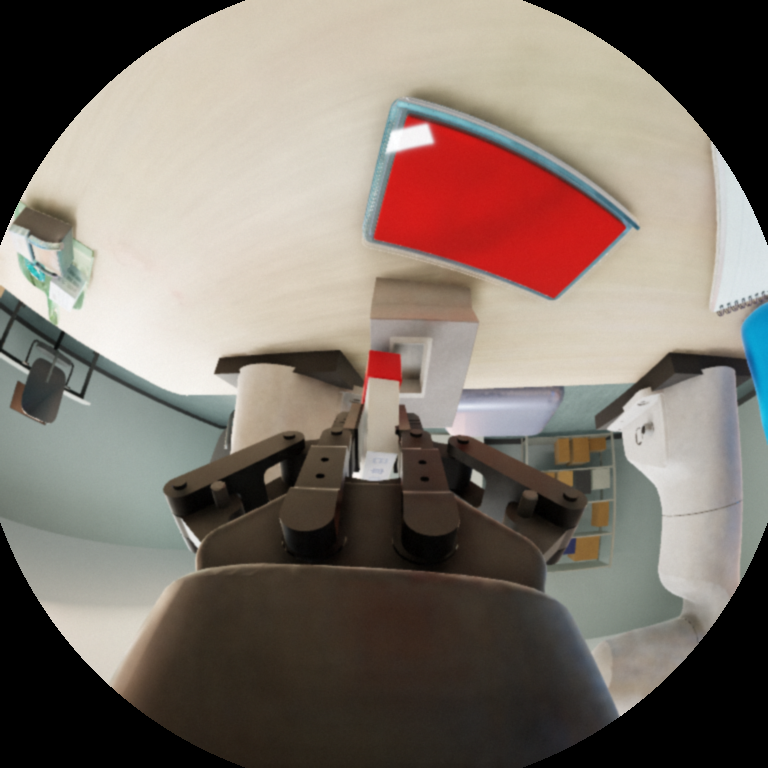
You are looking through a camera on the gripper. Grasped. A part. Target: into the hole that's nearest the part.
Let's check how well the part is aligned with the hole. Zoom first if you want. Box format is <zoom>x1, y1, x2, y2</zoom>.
<zoom>260, 290, 500, 530</zoom>
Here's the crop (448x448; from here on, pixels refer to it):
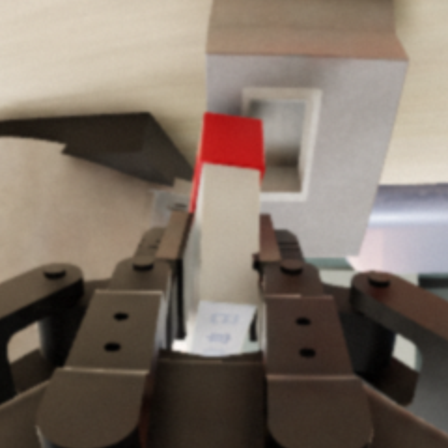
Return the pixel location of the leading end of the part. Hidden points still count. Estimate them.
(224, 161)
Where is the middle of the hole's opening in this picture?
(277, 149)
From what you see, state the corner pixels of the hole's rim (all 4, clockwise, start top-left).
(249, 98), (314, 100), (301, 193), (245, 192)
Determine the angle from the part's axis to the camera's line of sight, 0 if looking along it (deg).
41°
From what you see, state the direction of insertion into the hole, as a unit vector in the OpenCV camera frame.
[0.00, -0.67, 0.74]
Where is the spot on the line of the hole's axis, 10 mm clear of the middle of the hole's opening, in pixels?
(279, 169)
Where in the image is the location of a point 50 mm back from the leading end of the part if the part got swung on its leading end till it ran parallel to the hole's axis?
(221, 287)
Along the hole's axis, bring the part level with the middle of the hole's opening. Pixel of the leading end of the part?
(224, 153)
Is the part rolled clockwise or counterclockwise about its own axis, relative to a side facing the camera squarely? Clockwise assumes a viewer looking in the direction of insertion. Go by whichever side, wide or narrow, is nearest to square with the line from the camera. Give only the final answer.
clockwise
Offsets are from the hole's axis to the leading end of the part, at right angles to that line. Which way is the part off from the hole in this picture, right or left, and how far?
Left, 18 mm
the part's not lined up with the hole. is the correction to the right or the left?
to the right
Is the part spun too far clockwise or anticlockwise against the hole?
clockwise
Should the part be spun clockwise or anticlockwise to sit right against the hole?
anticlockwise
